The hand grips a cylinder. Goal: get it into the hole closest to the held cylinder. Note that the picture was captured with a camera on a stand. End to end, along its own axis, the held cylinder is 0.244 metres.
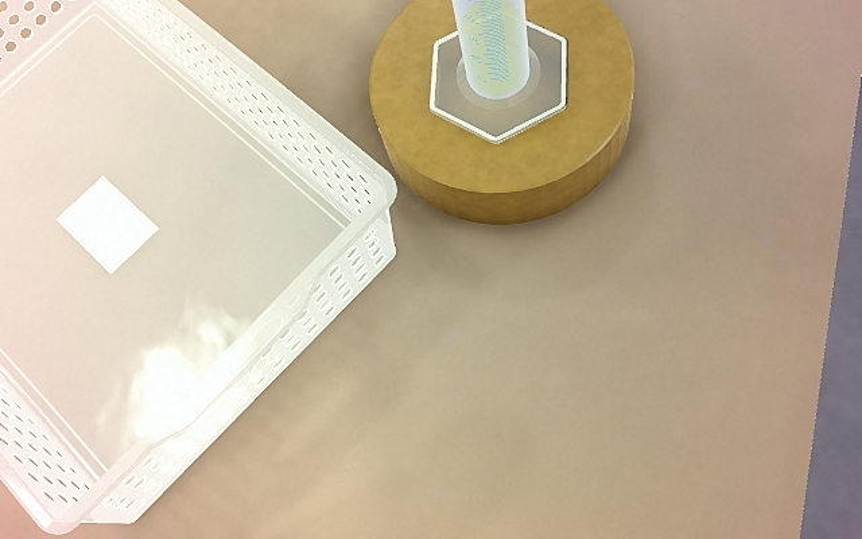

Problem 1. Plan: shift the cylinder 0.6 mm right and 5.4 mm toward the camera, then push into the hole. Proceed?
No. That move goes the wrong way. Shift the cylinder 0.6 mm right and 5.4 mm away from the camera. Then push it straight in.

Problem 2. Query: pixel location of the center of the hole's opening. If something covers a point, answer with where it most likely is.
x=499, y=73

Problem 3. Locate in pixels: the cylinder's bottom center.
x=498, y=77

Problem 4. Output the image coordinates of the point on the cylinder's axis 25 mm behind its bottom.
x=494, y=48

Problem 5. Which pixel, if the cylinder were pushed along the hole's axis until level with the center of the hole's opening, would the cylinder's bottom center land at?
x=499, y=82

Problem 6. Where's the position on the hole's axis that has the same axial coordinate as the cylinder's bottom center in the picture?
x=498, y=68

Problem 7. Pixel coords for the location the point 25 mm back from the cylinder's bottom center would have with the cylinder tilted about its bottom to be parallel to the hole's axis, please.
x=495, y=48
